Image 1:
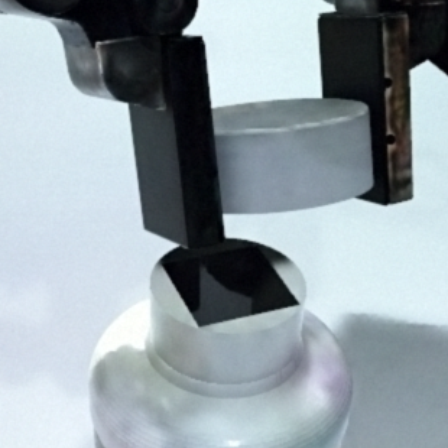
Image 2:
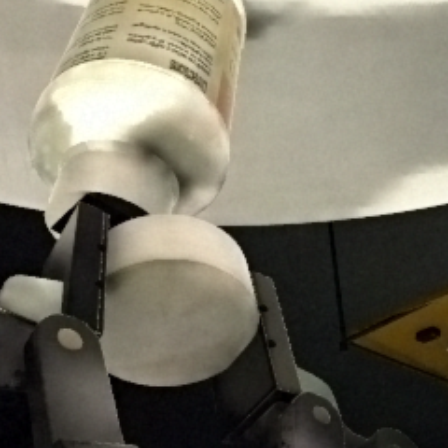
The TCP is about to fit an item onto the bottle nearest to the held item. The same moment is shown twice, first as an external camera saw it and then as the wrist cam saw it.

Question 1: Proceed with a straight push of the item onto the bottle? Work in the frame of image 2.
Not yet. Swing the item's rear end 8° left and 21° away from the camera, pivoting on its leading end. Move the item 17 mm left and 4 mm away from the camera. Then push it straight on.
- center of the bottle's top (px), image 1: (228, 282)
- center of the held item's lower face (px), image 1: (276, 190)
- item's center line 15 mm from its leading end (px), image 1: (269, 114)
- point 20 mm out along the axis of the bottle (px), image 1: (234, 196)
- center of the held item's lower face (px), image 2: (164, 283)
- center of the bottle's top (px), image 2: (103, 231)
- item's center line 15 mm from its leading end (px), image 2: (167, 328)
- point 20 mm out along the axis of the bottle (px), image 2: (84, 300)
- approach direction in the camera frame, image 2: [0.14, -0.67, 0.73]
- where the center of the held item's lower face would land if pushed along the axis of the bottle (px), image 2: (172, 239)
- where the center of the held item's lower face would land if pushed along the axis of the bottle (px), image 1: (271, 241)

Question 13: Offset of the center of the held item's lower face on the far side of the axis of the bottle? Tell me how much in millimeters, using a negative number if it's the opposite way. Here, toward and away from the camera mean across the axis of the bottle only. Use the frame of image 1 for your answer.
15

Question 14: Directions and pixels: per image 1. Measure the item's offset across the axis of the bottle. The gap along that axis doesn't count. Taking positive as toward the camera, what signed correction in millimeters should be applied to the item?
+15 mm

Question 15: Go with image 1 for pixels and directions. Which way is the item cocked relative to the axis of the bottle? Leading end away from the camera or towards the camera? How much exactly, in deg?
towards, 20°

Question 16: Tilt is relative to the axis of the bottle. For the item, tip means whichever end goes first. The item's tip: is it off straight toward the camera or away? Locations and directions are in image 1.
Toward, by 20°.
